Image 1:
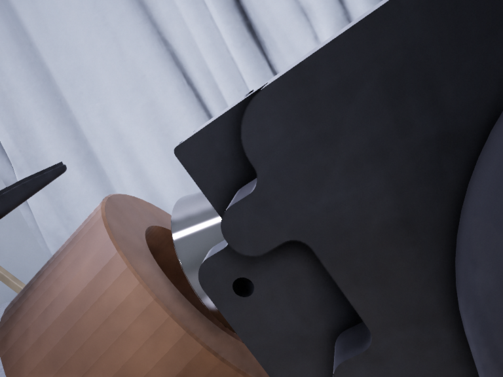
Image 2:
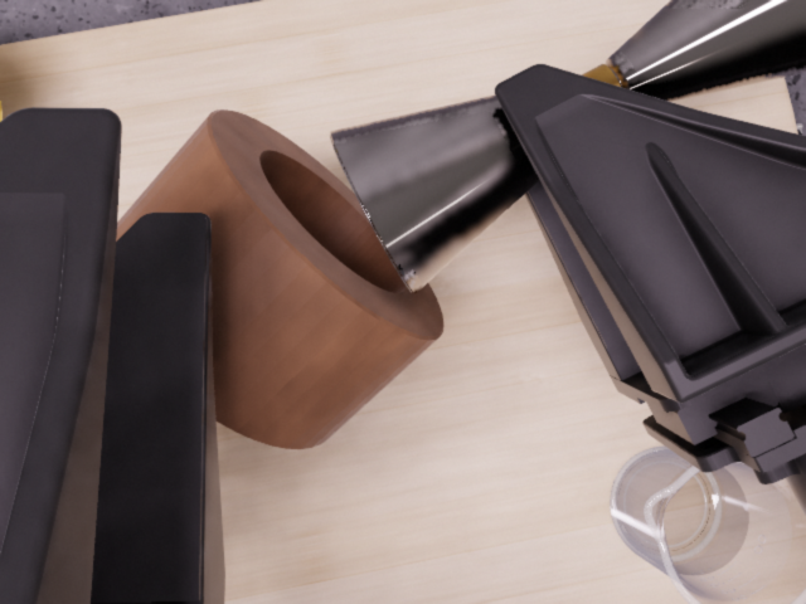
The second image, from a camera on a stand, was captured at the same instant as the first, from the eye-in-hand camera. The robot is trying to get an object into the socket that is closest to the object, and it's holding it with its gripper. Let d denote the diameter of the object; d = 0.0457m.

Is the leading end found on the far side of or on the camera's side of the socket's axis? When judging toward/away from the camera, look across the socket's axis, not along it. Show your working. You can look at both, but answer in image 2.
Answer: Image 2: leading end at (372, 214), socket at (336, 220)
Image 1: leading end at (223, 264), socket at (210, 284)
Let g be the gap along the axis, d the offset away from image 2's camera, and s the offset to the right in image 2
s ≈ 5.4 mm
In image 2 it looks 7.4 mm out along the axis: 0.97 g + 0.25 d = 7.4
In image 1 it looks -1.1 mm across the axis (right is positive): 0.92 d + 0.4 s = -1.1
Solving: g = 8.5 mm, d = -3.5 mm
Answer: Camera's side

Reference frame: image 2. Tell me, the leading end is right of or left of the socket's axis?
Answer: Right

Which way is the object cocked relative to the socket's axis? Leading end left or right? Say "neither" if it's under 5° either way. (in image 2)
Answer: Left

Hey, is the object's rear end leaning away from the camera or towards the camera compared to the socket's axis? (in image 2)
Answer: Away
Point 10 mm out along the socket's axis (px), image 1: (232, 260)
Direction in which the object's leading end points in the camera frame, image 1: [-0.79, 0.51, 0.33]
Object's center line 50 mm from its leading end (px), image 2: (550, 120)
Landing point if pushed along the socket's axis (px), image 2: (349, 237)
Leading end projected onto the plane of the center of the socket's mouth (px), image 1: (203, 285)
